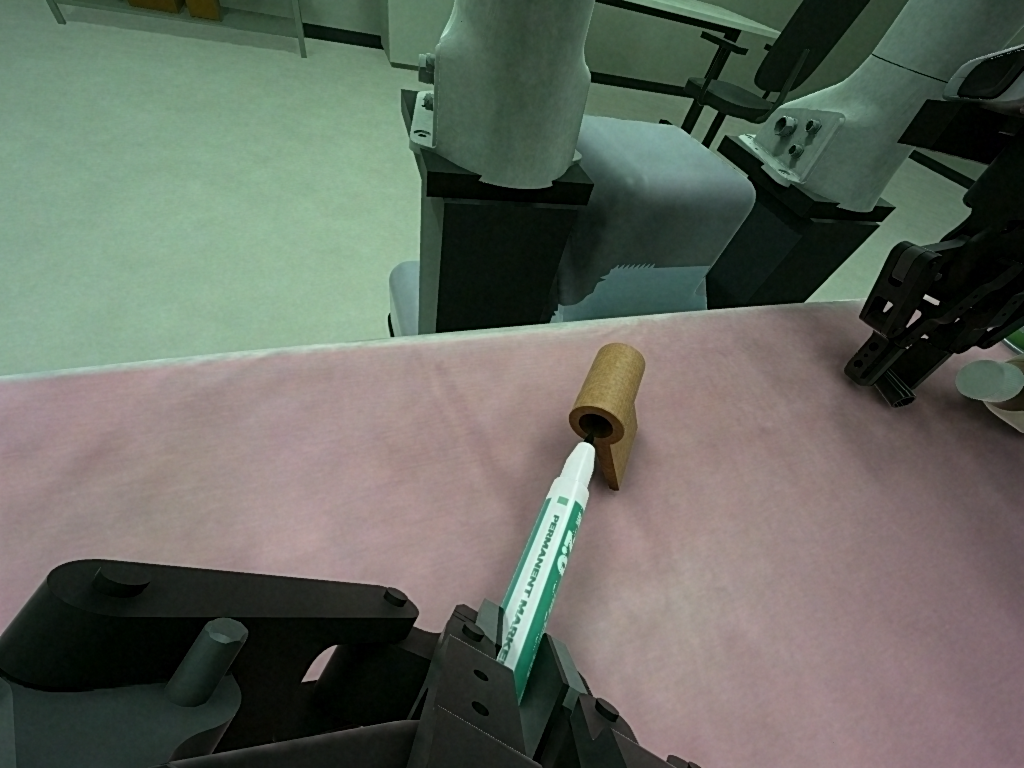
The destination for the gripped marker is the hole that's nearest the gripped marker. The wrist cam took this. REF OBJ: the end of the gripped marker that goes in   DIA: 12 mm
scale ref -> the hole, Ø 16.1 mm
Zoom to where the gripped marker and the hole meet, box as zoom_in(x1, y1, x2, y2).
zoom_in(500, 360, 630, 490)
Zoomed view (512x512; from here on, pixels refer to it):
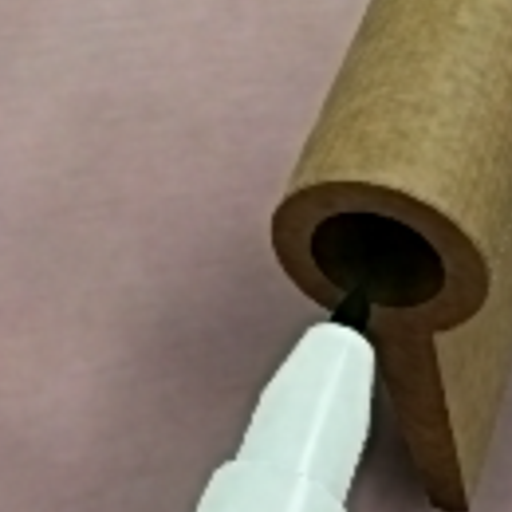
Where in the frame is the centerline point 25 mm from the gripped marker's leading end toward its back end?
(297, 458)
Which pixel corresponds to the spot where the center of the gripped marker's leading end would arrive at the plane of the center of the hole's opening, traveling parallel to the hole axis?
(367, 274)
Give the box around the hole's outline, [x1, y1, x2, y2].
[309, 211, 445, 307]
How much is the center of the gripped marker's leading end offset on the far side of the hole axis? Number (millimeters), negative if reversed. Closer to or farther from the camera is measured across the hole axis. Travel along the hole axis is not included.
3.0
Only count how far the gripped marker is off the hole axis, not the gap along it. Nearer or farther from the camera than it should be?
farther
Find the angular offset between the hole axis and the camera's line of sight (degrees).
51 degrees
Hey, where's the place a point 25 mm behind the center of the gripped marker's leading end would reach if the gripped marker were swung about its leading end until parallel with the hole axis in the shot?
(295, 459)
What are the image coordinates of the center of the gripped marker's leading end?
(361, 289)
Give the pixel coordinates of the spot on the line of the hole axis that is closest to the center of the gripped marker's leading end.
(370, 275)
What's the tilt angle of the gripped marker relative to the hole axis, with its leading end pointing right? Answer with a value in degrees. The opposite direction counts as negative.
-1
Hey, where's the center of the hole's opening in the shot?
(376, 260)
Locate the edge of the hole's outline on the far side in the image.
(361, 300)
